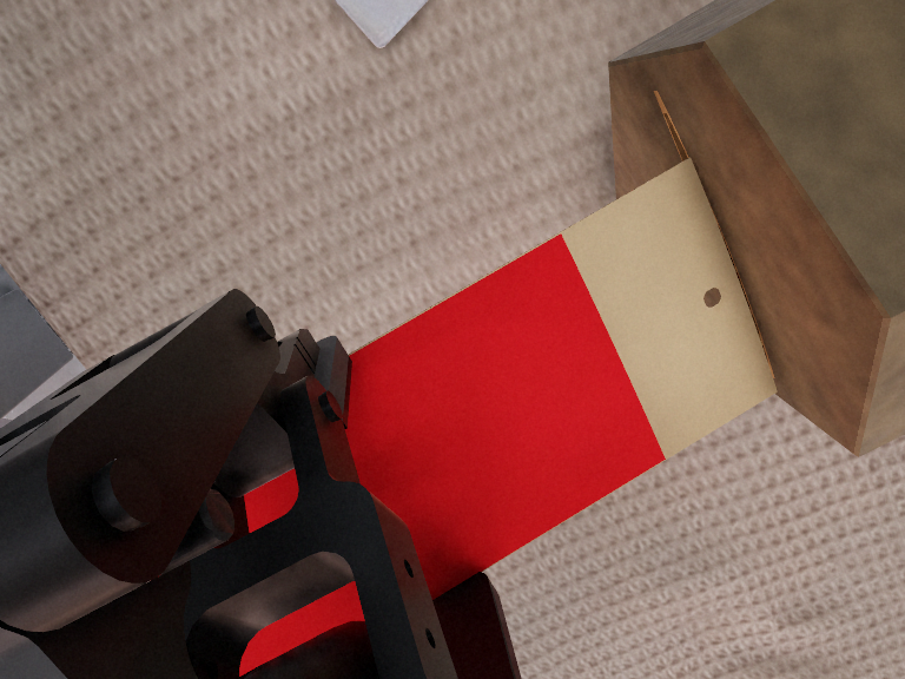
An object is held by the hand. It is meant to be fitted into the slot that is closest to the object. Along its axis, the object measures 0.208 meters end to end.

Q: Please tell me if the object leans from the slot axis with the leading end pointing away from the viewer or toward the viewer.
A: Away

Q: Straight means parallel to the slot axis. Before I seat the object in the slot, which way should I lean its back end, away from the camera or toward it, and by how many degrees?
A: Away from the camera, by 9 degrees.

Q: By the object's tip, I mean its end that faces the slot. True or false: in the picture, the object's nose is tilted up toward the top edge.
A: True

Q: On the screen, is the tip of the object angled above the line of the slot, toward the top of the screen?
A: Yes

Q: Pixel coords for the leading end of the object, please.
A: x=739, y=282

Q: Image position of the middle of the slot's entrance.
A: x=722, y=247

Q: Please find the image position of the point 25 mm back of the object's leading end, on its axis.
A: x=655, y=331

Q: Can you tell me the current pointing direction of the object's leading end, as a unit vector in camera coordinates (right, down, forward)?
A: [0.86, -0.50, 0.06]

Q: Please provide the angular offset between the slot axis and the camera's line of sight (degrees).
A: 72

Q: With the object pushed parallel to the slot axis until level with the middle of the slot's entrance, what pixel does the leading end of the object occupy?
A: x=743, y=280

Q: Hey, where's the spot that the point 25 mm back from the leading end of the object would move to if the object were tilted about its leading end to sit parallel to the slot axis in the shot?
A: x=649, y=330
